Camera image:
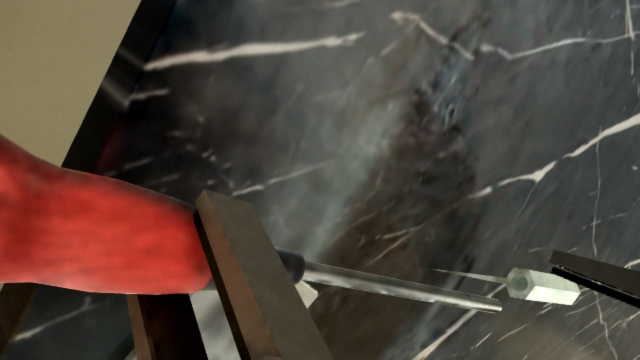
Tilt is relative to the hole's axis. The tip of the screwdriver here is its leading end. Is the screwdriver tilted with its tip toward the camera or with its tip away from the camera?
It's tilted 2.6° with its tip toward the camera.
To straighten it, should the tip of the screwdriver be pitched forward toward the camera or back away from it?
The tip should be pitched back away from the camera.
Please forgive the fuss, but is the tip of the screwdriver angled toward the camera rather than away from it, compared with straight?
Yes
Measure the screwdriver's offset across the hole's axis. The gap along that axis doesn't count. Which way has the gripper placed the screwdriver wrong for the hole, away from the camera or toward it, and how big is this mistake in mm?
Away from the camera, 2 mm.
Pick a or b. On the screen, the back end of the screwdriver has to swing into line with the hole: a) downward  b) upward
a
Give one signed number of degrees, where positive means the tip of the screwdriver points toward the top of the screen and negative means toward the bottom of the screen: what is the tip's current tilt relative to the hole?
-2.7
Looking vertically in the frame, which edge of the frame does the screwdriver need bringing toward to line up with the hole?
The top edge
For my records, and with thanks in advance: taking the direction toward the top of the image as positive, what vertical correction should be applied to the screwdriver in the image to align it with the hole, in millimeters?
+10 mm
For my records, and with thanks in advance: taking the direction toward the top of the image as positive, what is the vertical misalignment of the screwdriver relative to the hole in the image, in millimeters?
-10 mm
